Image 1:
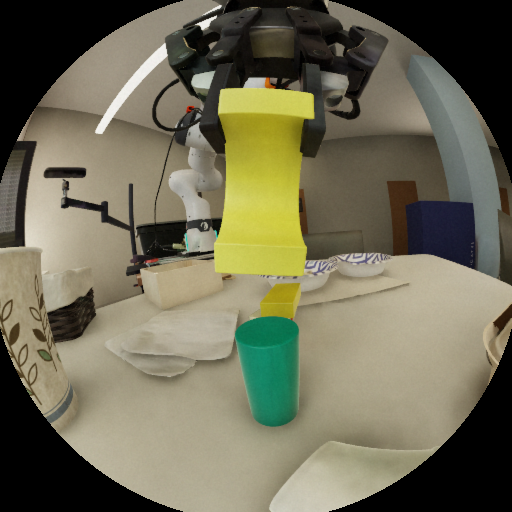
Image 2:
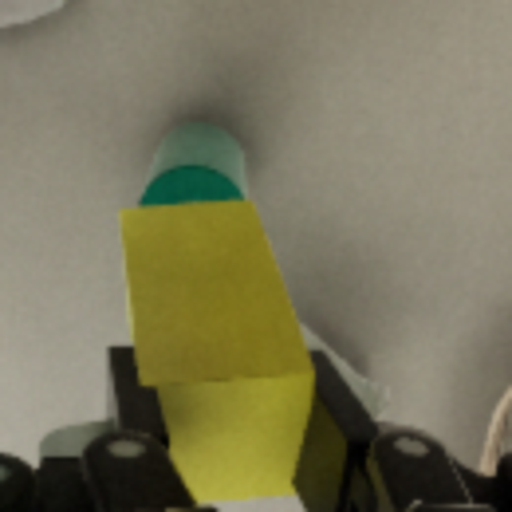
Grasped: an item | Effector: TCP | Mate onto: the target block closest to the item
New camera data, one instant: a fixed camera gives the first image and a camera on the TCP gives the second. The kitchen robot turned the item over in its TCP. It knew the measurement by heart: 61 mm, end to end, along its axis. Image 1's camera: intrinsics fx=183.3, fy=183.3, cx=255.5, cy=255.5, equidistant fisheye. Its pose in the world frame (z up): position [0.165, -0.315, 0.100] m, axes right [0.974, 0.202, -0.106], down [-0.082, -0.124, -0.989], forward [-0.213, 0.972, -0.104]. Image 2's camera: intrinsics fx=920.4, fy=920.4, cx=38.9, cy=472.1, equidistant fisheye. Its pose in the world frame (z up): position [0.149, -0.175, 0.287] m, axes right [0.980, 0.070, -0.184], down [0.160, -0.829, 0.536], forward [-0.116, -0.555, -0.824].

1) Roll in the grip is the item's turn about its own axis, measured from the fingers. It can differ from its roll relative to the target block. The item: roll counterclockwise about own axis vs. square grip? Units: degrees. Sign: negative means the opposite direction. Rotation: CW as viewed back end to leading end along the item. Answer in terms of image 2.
7

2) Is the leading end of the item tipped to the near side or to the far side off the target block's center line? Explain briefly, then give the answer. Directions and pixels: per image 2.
Leading end at x=188, y=259
50 mm back along its center line: x=220, y=404
If it were straight, that would be at x=176, y=354
The difference has a component of 48.2 px to the far side
At about 5.02 px/mm, that's 48.2 / 5.02 = 9.6 mm
Its back end leans asin(9.6 / 50) = 11° that way, so its leading end points to the near side
=> near side

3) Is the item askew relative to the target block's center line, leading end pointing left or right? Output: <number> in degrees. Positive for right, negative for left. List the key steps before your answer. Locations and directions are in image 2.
Leading end at x=188, y=259
50 mm back along its center line: x=220, y=404
If it were straight, that would be at x=176, y=354
The difference has a component of 50.2 px right
At about 5.61 px/mm, that's 50.2 / 5.61 = 8.9 mm
Its back end leans asin(8.9 / 50) = 10° that way, so its leading end points left
=> -10
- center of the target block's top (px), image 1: x=266, y=329
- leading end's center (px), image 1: x=259, y=260
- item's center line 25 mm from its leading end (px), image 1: x=262, y=195
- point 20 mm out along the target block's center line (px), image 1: x=262, y=285
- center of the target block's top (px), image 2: x=192, y=219
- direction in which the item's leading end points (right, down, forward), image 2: [0.01, -0.70, 0.71]
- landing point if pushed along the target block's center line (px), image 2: x=192, y=220
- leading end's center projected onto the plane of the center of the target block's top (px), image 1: x=266, y=329

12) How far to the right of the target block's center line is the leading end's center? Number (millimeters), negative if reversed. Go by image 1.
0.0
